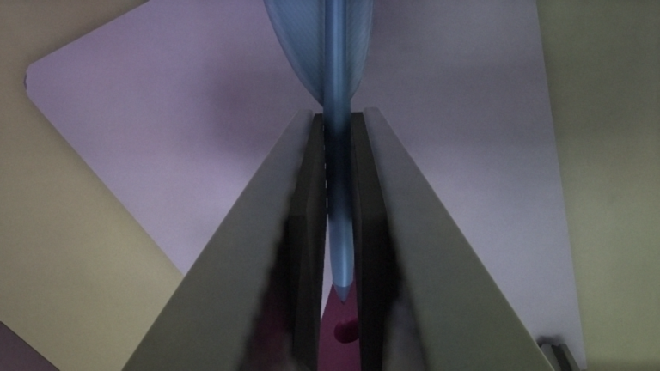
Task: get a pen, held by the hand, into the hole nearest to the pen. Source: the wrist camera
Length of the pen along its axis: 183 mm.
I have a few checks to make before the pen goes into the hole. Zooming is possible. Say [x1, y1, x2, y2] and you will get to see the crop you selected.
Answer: [260, 170, 440, 350]
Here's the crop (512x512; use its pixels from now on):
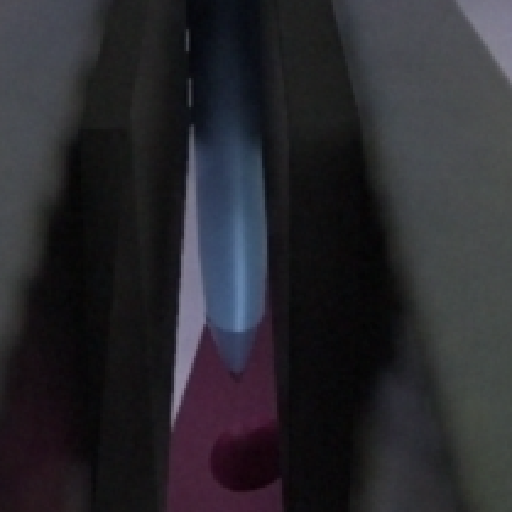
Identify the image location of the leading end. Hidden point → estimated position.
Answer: (236, 381)
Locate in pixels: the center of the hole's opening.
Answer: (251, 453)
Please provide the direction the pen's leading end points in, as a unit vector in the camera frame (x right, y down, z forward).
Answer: [0.06, 0.91, 0.41]
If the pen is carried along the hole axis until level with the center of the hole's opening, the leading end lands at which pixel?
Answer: (246, 402)
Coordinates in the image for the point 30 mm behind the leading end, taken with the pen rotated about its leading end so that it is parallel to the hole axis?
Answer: (140, 163)
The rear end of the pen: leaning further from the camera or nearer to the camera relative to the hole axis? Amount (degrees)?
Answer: Further, 1 deg
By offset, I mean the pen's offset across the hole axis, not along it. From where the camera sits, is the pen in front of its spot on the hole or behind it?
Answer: behind
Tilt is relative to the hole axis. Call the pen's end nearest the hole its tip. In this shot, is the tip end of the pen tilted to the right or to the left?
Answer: It's tilted to the left.
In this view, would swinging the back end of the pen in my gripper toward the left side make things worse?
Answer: No
